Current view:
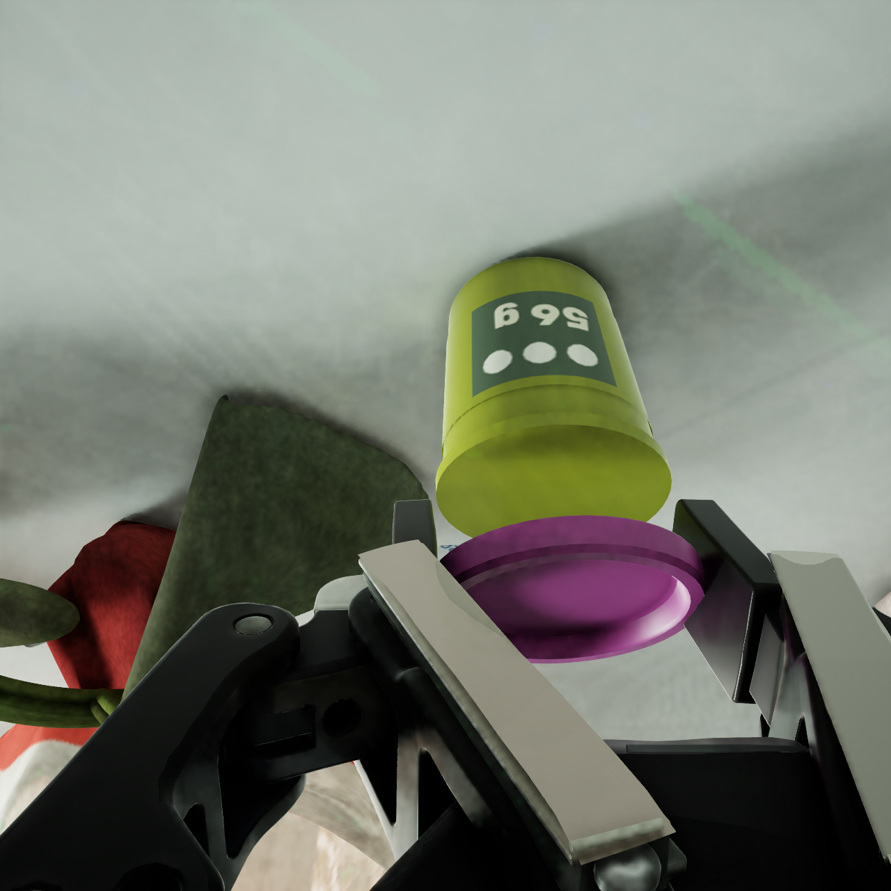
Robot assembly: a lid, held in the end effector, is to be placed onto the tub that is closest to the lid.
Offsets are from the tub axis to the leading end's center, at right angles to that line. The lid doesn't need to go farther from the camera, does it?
Yes, it does.
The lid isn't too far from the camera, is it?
No, it isn't.
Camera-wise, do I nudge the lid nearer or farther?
farther
